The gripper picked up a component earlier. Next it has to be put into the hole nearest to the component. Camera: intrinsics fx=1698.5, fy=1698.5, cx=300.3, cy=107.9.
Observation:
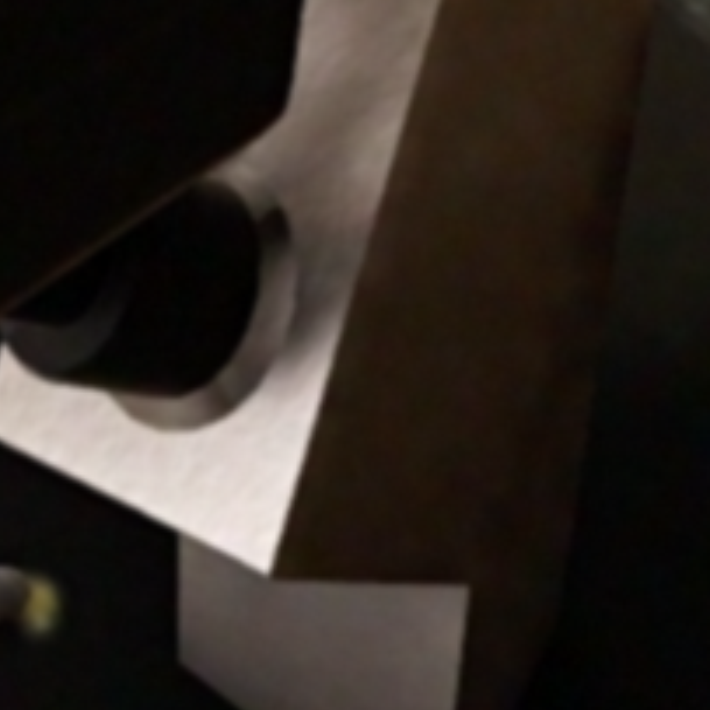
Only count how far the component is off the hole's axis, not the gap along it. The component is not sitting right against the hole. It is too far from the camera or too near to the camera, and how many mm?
Too near to the camera, by 3.7 mm.
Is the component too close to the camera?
Yes.
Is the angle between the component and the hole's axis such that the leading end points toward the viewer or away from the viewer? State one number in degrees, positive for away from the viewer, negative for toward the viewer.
-4
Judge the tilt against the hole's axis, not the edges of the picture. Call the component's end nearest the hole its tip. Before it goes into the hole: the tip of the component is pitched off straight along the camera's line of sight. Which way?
Toward the lens
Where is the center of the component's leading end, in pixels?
(184, 285)
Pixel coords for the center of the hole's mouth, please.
(186, 290)
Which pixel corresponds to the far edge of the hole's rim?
(90, 269)
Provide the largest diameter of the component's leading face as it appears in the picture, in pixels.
231 px
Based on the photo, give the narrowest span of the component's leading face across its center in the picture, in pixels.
157 px
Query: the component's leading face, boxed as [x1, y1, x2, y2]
[107, 172, 268, 400]
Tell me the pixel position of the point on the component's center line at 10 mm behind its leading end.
(99, 266)
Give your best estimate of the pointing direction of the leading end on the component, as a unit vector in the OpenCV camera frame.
[0.67, 0.23, 0.71]
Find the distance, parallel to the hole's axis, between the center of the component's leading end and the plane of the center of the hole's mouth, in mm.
4.4 mm
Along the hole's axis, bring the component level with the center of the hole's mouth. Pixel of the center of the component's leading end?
(216, 292)
